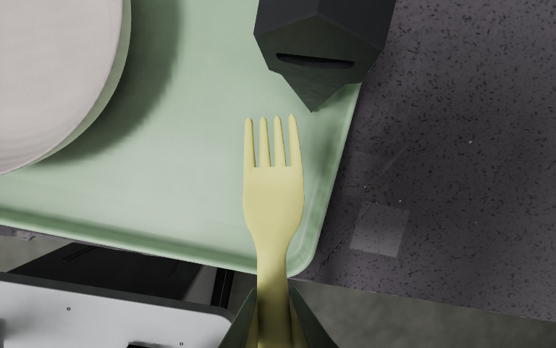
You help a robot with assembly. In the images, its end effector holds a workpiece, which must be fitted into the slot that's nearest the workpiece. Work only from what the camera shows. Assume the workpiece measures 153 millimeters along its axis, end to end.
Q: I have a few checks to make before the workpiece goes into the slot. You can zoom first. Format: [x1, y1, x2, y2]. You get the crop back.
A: [120, 8, 460, 348]
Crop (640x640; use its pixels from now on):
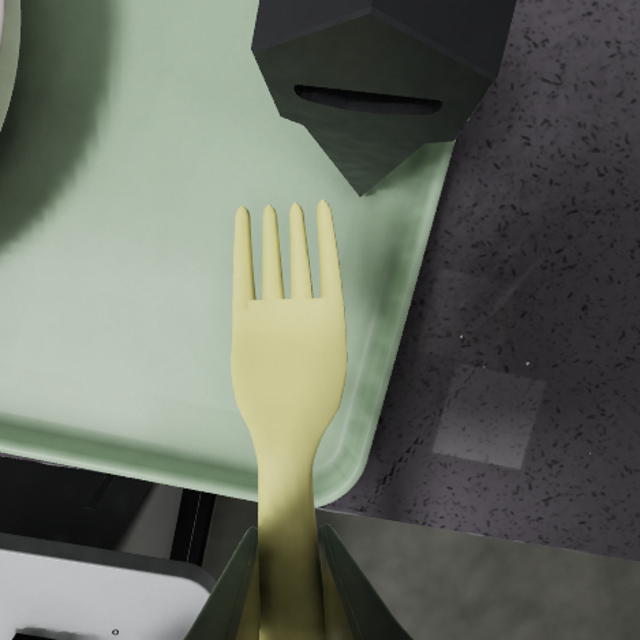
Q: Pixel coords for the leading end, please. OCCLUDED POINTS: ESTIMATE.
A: x=282, y=203
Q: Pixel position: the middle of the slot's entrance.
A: x=365, y=102
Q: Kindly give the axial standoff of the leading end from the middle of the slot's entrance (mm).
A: 21 mm
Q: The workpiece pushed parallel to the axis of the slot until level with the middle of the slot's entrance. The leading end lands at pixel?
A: x=302, y=103
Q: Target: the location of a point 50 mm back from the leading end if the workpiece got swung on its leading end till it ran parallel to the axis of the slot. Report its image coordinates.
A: x=240, y=417
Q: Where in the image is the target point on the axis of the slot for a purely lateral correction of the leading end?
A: x=342, y=210
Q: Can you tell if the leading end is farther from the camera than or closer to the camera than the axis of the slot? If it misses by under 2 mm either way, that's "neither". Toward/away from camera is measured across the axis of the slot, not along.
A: Farther
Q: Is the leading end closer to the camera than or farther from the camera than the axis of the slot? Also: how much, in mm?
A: Farther, 6 mm
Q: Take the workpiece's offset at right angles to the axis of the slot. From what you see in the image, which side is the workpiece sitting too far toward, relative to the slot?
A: The left
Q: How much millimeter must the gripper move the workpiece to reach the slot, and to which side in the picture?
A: 13 mm to the right
